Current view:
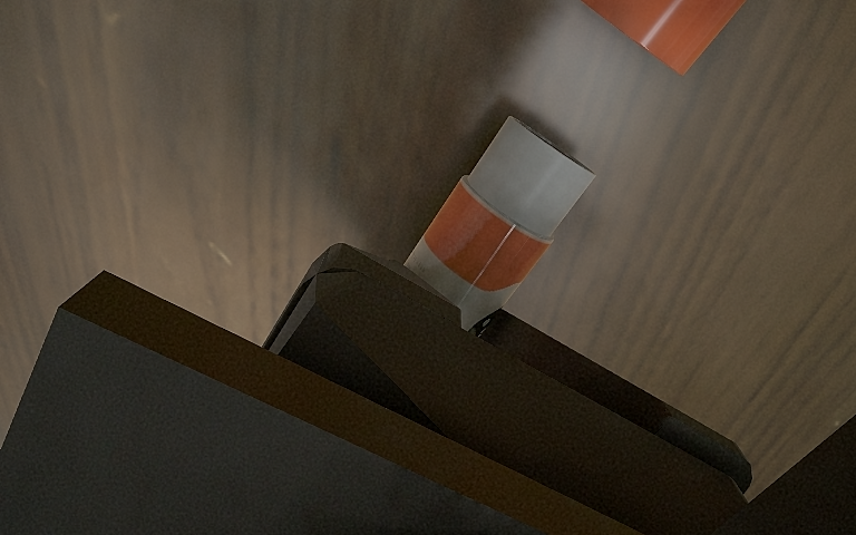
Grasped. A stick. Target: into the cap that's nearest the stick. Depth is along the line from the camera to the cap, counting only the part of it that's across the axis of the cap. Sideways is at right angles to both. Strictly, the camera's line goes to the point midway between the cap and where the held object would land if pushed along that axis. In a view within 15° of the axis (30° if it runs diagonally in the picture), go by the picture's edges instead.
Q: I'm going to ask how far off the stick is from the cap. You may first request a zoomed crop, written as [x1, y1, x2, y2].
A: [370, 0, 820, 450]
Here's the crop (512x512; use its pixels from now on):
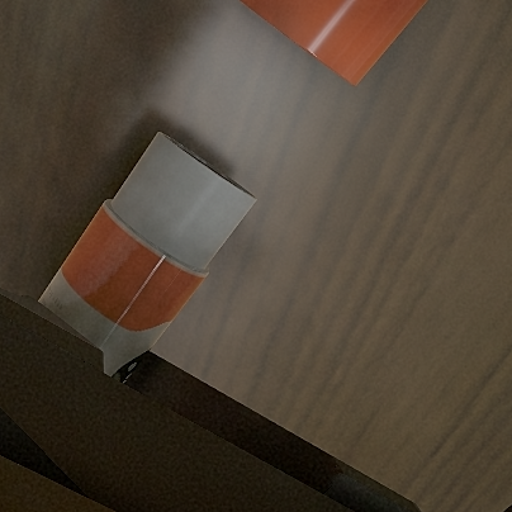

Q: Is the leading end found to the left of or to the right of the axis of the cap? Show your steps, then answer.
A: Leading end at [207, 164], cap at [293, 40]
Gap along the axis ≈ 26.8 mm
Pushed straight in, it lands at [301, 45]
Its miss has a component of 9.2 px right
Scale that way ≈ 5.54 px/mm
Offset = 9.2 / 5.54 = 1.7 mm
Final answer: right

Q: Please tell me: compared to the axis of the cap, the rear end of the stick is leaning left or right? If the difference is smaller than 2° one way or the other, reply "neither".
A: right

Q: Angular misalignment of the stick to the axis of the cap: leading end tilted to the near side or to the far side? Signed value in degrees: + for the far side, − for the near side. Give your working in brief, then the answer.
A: Leading end at [207, 164]
30 mm back along its center line: [124, 281]
If it were straight, that would be at [124, 271]
The difference has a component of 9.9 px to the near side
At about 1.86 px/mm, that's 9.9 / 1.86 = 5.3 mm
Its rear end leans asin(5.3 / 30) = 10° that way, so its leading end points to the far side
Final answer: 10
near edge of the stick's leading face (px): [206, 166]
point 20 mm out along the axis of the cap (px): [222, 133]
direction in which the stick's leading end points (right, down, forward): [0.53, -0.78, -0.33]
